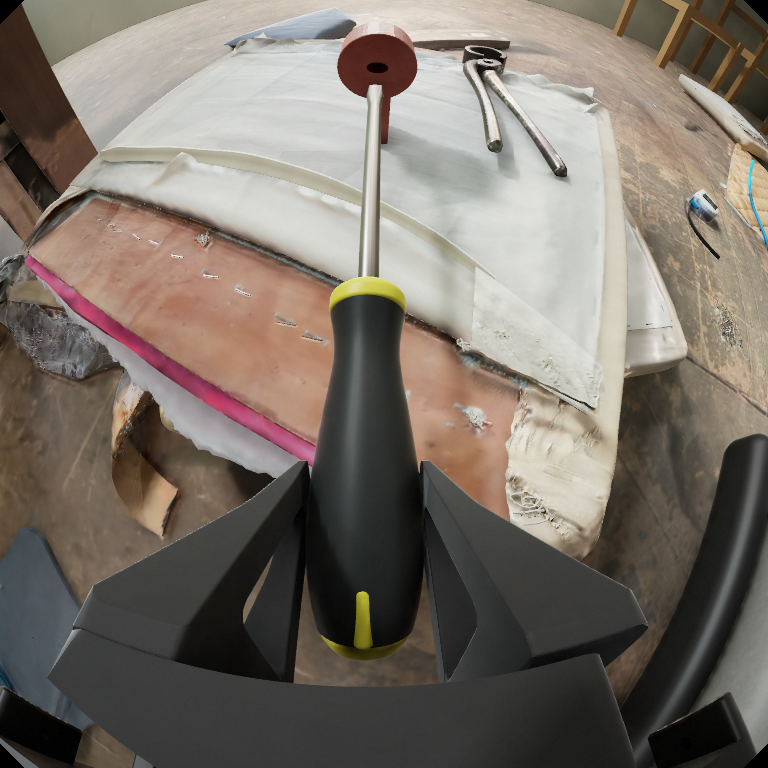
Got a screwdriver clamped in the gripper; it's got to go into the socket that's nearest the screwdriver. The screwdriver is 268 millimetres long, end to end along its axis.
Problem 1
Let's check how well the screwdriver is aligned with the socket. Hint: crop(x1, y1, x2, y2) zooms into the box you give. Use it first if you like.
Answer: crop(310, 30, 410, 130)
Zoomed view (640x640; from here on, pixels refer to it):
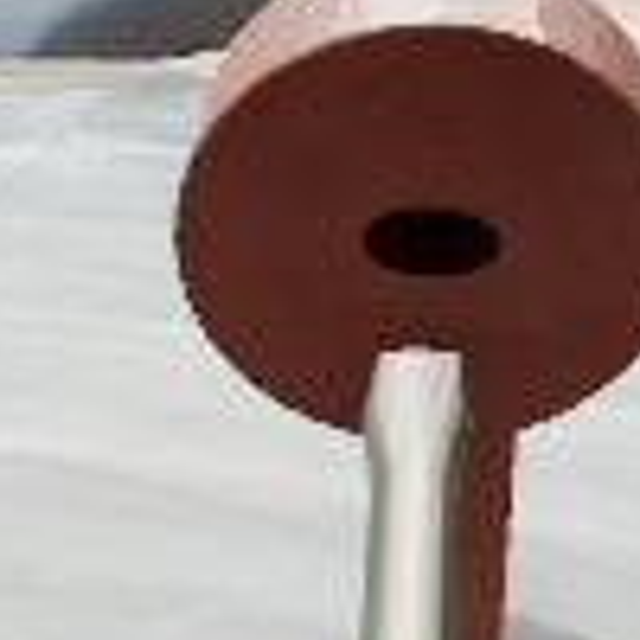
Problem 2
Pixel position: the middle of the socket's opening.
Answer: (430, 242)
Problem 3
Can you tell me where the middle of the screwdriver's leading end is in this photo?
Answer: (419, 355)
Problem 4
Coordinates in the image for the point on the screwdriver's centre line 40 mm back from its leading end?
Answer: (410, 556)
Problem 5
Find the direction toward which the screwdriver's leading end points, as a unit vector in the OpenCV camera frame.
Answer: [0.00, -0.96, 0.28]
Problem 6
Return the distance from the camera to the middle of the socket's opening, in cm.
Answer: 25.5 cm
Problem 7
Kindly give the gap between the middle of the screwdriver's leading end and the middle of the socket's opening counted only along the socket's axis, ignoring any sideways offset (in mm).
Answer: 17.8 mm
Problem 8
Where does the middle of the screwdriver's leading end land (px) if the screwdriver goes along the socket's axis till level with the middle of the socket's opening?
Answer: (421, 290)
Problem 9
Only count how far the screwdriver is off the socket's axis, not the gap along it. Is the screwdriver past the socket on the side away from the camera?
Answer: Yes
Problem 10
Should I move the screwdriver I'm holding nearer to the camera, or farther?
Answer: I should move it nearer.
